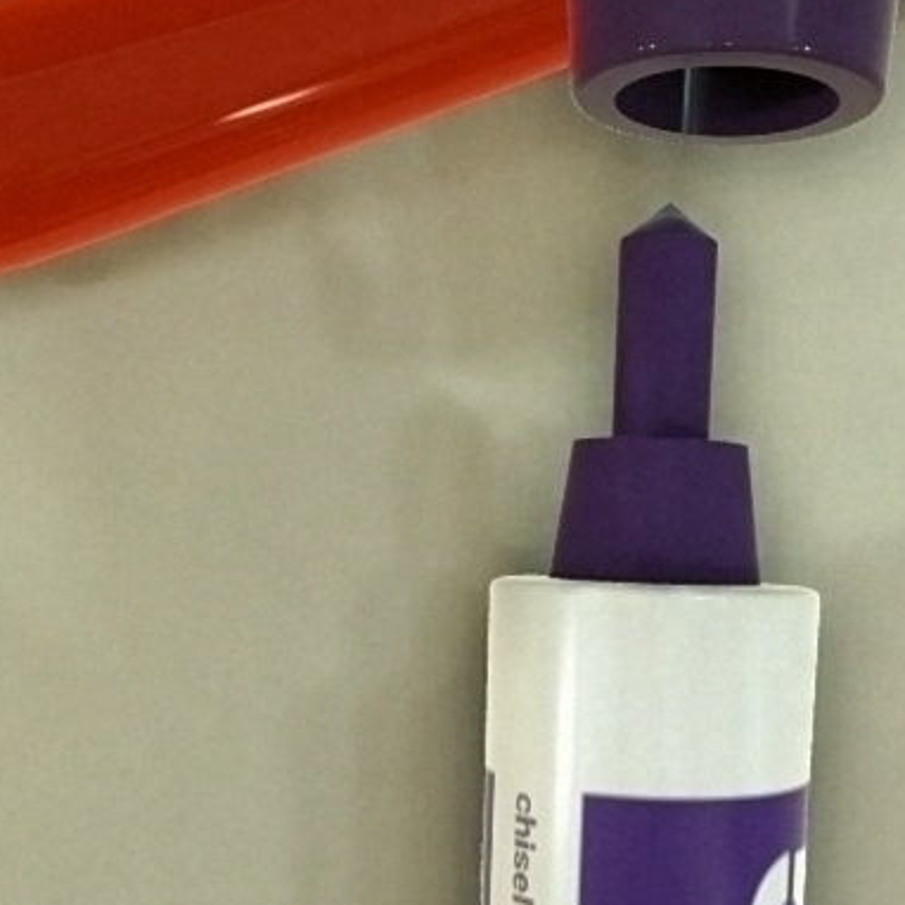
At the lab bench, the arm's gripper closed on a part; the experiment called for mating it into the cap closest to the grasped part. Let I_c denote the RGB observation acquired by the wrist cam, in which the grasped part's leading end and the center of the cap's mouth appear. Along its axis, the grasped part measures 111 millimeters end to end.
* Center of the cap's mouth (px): (726, 104)
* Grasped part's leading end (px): (670, 202)
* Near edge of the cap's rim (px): (730, 65)
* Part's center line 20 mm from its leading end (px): (653, 600)
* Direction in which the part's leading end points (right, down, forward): [0.04, -0.99, -0.11]
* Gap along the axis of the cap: 4.9 mm
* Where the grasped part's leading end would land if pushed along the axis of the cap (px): (674, 100)
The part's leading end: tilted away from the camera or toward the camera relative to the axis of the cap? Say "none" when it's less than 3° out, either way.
none
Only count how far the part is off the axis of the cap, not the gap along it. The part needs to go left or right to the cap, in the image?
Right
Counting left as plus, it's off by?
2.6 mm
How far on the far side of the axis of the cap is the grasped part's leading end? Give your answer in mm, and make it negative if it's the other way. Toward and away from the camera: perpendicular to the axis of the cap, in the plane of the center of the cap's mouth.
-0.4
